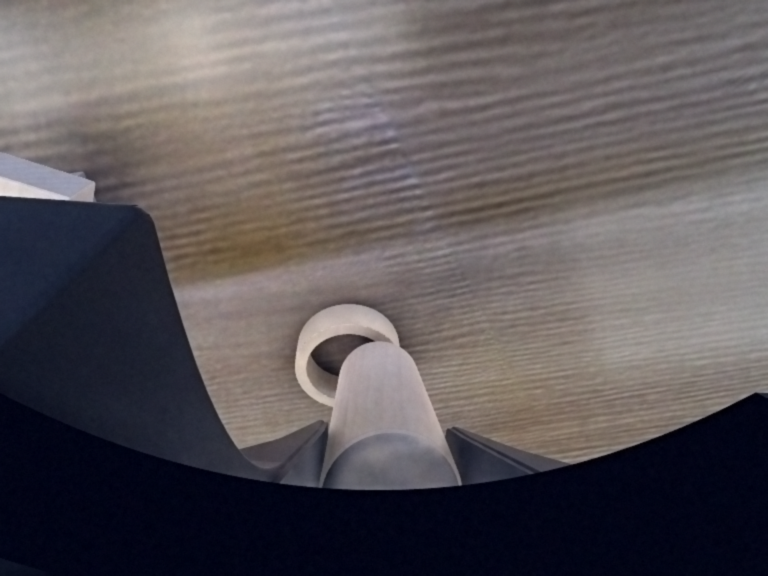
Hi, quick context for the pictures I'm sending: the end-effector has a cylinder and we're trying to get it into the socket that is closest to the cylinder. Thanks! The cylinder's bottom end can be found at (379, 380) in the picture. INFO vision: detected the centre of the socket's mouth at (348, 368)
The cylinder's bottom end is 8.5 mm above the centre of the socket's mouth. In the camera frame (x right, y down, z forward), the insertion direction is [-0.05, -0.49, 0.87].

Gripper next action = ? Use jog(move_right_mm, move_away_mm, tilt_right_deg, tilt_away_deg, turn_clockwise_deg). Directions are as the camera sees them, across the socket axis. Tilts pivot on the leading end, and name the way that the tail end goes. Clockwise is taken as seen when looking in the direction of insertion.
jog(-11.6, 0.3, 1, 24, 0)

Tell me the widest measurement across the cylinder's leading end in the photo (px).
80

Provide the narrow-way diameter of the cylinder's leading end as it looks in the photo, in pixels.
78

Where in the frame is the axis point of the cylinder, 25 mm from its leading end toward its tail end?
(380, 401)

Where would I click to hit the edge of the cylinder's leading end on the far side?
(379, 419)

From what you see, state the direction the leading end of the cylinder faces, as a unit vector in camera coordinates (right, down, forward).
[-0.03, -0.10, 0.99]

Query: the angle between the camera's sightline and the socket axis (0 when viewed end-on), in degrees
38

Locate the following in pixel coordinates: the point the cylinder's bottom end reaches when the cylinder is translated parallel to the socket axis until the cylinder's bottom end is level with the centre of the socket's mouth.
(378, 366)

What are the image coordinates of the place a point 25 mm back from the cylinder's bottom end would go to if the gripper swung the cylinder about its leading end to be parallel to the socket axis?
(382, 428)

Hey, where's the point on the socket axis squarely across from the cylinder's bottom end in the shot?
(348, 382)
